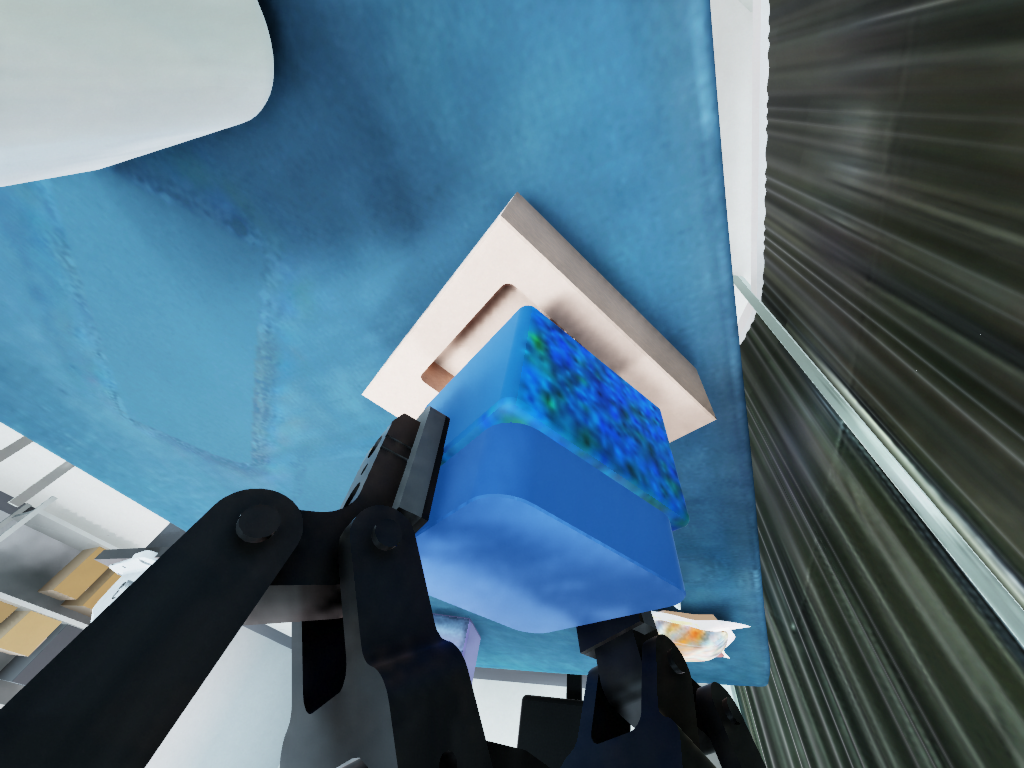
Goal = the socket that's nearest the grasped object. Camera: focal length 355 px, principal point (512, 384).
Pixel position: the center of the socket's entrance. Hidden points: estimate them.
(517, 381)

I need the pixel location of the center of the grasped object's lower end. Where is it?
(536, 410)

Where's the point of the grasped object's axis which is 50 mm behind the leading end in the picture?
(523, 540)

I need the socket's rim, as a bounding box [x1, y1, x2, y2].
[418, 279, 627, 451]

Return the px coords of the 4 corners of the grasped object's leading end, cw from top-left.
(526, 300), (664, 412), (543, 482), (422, 409)

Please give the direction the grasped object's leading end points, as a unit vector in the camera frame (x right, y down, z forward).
[0.12, -0.65, 0.75]

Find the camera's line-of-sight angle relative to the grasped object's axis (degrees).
45°

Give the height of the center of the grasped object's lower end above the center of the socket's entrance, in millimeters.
23 mm

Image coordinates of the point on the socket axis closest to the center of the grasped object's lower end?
(508, 417)

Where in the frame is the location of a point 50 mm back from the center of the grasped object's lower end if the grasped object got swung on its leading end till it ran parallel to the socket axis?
(517, 537)

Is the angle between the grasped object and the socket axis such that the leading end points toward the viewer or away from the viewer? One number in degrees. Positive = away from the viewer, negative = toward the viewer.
-1

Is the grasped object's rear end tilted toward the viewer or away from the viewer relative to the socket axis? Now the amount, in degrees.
away, 1°

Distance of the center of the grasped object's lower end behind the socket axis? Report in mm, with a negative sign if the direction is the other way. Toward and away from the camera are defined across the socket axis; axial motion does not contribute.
-6

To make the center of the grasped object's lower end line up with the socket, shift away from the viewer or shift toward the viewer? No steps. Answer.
away

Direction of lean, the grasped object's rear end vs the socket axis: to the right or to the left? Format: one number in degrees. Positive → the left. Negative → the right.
-2

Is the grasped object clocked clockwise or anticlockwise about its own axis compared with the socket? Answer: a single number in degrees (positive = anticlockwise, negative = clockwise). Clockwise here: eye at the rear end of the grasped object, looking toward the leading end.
1
